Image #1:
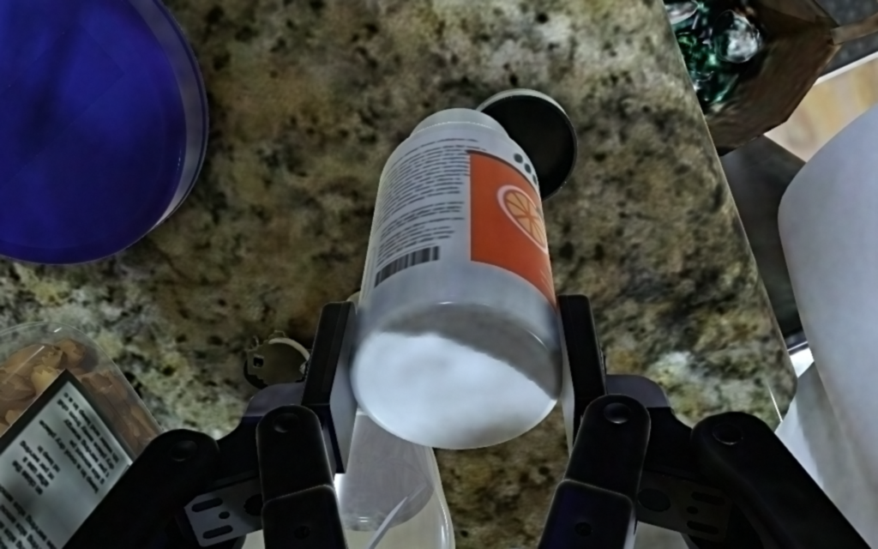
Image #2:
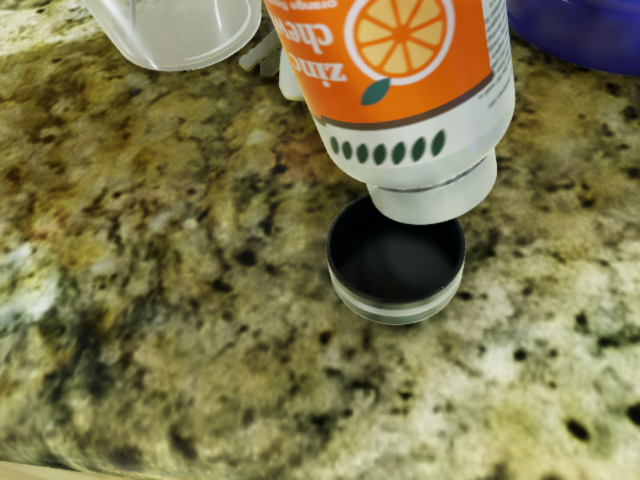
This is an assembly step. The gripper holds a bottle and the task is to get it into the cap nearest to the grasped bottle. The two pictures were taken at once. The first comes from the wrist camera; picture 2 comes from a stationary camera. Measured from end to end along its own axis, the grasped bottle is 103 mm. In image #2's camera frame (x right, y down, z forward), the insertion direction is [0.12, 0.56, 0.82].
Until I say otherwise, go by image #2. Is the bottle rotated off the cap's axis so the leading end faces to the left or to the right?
right
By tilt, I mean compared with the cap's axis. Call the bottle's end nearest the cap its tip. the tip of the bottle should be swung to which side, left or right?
left
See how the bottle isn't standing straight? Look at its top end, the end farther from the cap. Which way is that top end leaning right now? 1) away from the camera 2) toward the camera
1
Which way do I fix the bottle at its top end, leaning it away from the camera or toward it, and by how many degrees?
Toward the camera, 7°
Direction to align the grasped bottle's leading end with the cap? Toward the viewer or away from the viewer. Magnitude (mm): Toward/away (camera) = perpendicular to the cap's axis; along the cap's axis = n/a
18.5 mm toward
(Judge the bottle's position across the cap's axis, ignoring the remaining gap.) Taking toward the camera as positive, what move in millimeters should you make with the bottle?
18.5 mm
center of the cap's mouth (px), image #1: (520, 153)
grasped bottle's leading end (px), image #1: (459, 158)
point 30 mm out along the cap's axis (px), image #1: (526, 178)
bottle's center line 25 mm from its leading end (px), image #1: (458, 198)
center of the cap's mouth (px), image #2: (394, 242)
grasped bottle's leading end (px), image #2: (431, 177)
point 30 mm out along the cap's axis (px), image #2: (392, 172)
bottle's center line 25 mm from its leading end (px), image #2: (413, 108)
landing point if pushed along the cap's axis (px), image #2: (430, 192)
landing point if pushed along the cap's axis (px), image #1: (459, 152)
